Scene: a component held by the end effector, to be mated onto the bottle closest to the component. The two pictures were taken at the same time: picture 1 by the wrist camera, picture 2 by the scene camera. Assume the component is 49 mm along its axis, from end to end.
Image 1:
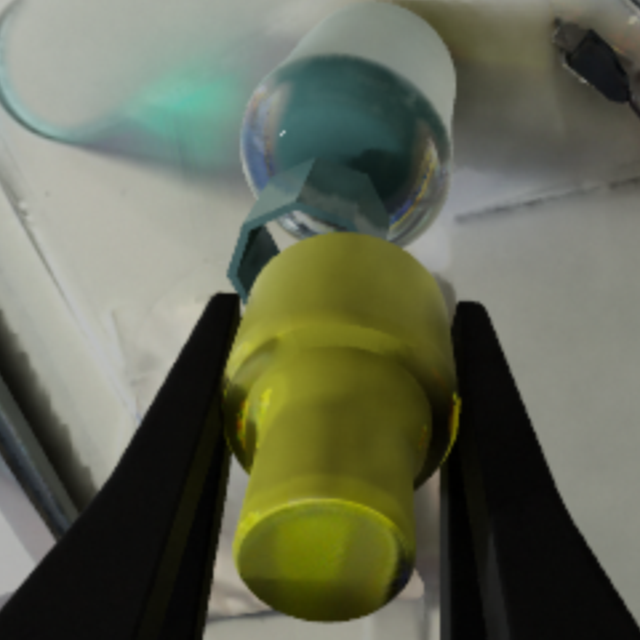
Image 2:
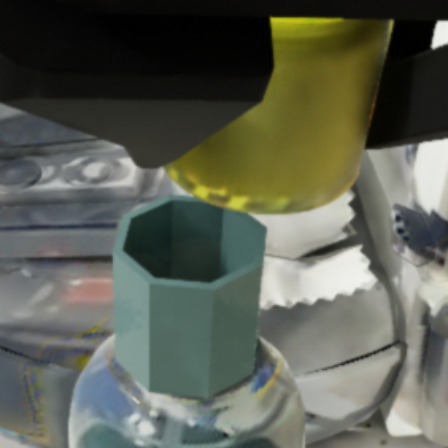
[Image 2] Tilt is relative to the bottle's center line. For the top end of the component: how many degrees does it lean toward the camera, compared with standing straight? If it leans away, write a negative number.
-2°
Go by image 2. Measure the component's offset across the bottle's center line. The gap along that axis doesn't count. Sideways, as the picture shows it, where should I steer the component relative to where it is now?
Further left
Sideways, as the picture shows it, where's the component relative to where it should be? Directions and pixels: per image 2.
Too far right
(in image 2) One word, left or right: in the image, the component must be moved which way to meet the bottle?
left
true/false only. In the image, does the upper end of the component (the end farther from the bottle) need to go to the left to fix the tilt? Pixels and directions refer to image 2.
true
